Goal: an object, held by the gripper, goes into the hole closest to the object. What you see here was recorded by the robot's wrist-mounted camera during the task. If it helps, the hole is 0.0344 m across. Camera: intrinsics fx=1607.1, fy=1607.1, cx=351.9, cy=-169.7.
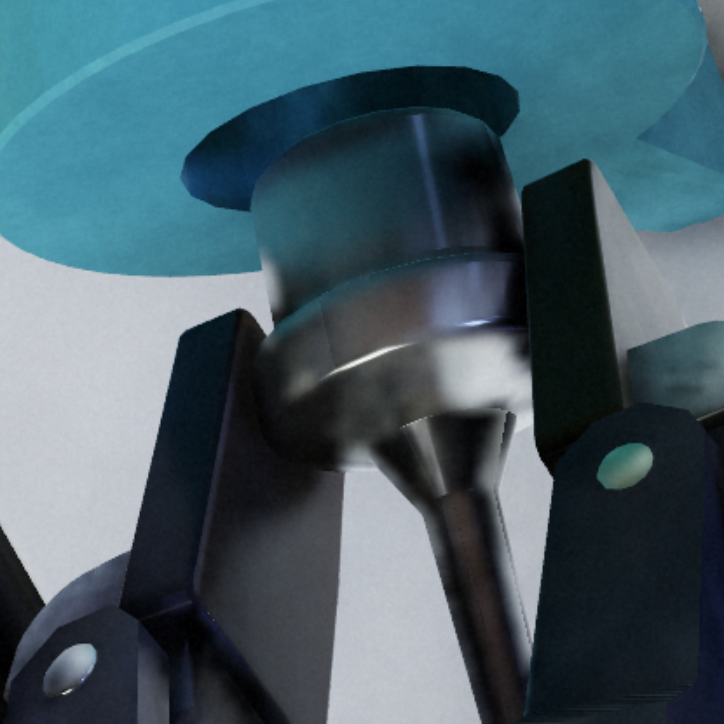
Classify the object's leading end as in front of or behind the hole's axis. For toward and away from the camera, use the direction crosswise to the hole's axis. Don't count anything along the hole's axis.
behind

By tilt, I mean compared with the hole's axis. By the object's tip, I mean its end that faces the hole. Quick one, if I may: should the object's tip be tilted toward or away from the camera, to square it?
Toward

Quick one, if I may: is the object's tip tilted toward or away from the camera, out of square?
Away

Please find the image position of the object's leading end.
[374, 170]

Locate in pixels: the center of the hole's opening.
[352, 144]

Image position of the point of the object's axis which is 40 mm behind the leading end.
[481, 585]

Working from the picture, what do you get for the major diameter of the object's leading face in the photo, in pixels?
258 px

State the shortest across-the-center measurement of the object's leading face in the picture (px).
117 px

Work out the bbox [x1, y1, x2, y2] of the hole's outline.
[182, 65, 519, 211]

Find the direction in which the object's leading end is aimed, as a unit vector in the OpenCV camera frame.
[-0.22, -0.75, 0.62]

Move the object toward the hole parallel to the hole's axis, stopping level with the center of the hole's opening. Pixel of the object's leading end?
[369, 149]
